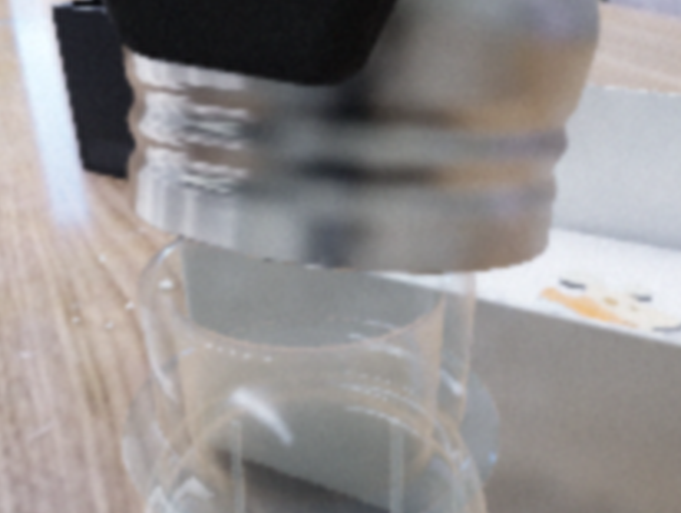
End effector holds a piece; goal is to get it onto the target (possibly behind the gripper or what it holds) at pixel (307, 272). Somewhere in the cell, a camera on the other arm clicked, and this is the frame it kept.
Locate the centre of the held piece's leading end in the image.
[339, 214]

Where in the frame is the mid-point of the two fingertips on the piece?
[354, 80]

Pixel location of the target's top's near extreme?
[306, 366]

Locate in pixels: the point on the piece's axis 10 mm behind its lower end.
[352, 84]

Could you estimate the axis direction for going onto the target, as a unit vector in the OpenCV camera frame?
[0.01, 0.84, 0.54]

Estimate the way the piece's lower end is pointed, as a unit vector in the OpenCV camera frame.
[-0.10, 0.92, 0.37]

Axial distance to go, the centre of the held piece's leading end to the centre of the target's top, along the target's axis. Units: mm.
7 mm

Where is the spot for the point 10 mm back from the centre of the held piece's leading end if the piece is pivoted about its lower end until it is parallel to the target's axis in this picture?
[338, 87]

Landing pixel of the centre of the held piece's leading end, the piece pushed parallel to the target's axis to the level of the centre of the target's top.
[339, 287]

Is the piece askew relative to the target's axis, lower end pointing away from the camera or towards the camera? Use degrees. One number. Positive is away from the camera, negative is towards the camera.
-10.8

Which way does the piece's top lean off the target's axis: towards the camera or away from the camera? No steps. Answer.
Away

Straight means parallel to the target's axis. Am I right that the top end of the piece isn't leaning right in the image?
No

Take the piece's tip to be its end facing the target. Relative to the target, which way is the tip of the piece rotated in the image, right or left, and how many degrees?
Left, 6.6 degrees

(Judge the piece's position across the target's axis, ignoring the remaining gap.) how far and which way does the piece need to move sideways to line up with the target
3 mm left

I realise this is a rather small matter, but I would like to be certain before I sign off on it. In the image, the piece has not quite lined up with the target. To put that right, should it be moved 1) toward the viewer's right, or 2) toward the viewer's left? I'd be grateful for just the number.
2

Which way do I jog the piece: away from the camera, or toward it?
away
